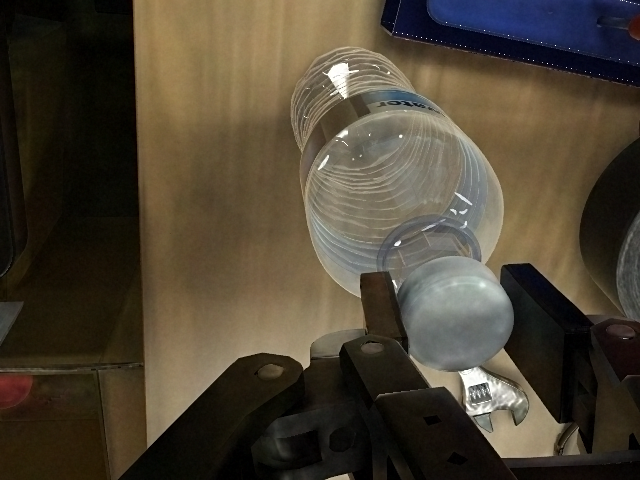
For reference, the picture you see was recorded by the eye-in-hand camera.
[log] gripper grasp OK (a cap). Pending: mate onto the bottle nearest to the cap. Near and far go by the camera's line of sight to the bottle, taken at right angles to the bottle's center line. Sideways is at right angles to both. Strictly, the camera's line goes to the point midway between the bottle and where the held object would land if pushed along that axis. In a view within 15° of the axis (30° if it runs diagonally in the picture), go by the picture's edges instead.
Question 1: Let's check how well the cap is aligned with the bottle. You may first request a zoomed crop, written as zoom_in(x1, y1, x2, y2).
zoom_in(340, 190, 510, 360)
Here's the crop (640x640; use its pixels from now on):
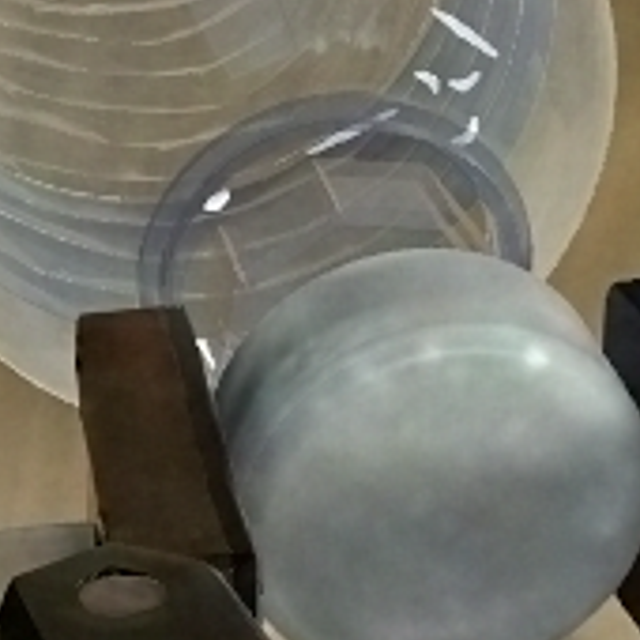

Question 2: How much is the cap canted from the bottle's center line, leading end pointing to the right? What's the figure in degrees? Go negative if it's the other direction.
2

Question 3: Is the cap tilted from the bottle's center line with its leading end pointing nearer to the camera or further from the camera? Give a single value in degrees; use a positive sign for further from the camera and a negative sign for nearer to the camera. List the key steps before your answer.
Leading end at [405, 428]
10 mm back along its center line: [441, 519]
If it were straight, that would be at [444, 513]
The difference has a component of 4.5 px further from the camera
At about 13.4 px/mm, that's 4.5 / 13.4 = 0.3 mm
Its tail end leans asin(0.3 / 10) = 2° that way, so its leading end points nearer to the camera
Answer: -2

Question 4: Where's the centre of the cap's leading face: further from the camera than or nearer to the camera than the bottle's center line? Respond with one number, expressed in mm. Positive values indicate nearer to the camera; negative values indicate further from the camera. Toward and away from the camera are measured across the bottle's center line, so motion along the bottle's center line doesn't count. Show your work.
Leading end at [405, 428], bottle at [367, 338]
Gap along the axis ≈ 16.0 mm
Pushed straight on, it lands at [351, 309]
Its miss has a component of 33.1 px nearer to the camera
Scale that way ≈ 12.11 px/mm
Offset = 33.1 / 12.11 = 2.7 mm
Answer: 2.7
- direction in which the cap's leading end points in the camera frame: [-0.05, -0.48, 0.88]
